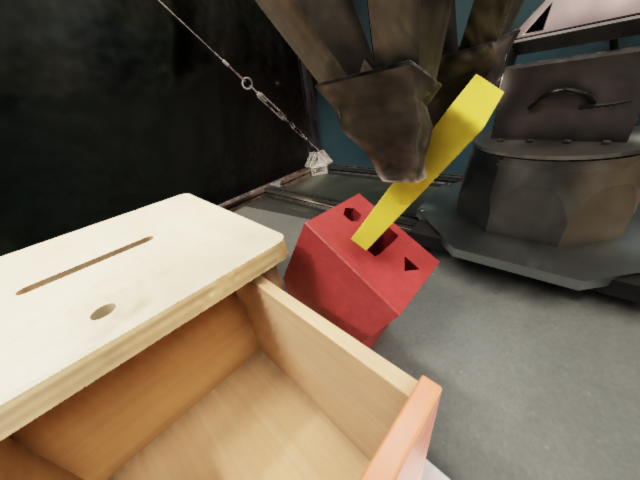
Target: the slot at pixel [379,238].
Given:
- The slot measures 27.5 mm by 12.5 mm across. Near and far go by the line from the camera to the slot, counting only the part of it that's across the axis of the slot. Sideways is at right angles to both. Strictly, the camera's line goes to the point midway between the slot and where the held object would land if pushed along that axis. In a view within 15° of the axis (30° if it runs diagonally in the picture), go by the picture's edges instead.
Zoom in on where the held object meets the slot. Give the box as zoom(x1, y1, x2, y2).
zoom(190, 0, 500, 310)
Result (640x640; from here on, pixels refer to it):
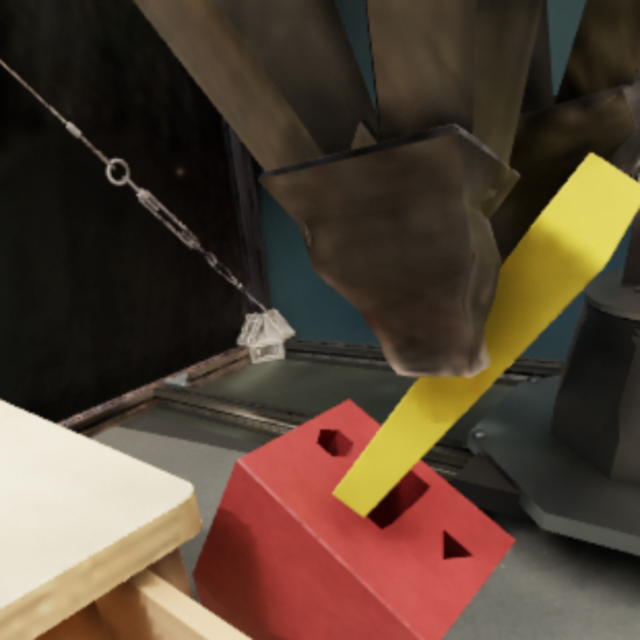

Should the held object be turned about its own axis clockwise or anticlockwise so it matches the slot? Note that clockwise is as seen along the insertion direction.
clockwise

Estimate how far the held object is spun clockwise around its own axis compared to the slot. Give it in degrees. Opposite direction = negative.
-11

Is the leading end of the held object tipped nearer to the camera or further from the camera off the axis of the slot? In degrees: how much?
13° further

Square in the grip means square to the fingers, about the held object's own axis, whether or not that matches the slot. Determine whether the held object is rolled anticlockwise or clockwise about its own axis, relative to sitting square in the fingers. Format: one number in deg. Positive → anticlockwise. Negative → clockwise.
11

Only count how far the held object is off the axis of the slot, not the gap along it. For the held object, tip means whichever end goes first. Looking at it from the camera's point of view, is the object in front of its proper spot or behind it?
front
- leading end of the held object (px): (370, 475)
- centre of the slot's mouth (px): (392, 493)
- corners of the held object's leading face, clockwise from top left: (377, 435), (407, 456), (361, 520), (329, 496)
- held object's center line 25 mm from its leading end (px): (416, 420)
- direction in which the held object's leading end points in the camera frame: [-0.22, 0.44, 0.87]
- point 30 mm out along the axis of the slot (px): (452, 415)
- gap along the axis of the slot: 9.1 mm
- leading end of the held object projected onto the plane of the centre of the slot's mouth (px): (355, 497)
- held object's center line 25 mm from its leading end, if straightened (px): (421, 403)
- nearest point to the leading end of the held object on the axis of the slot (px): (408, 472)
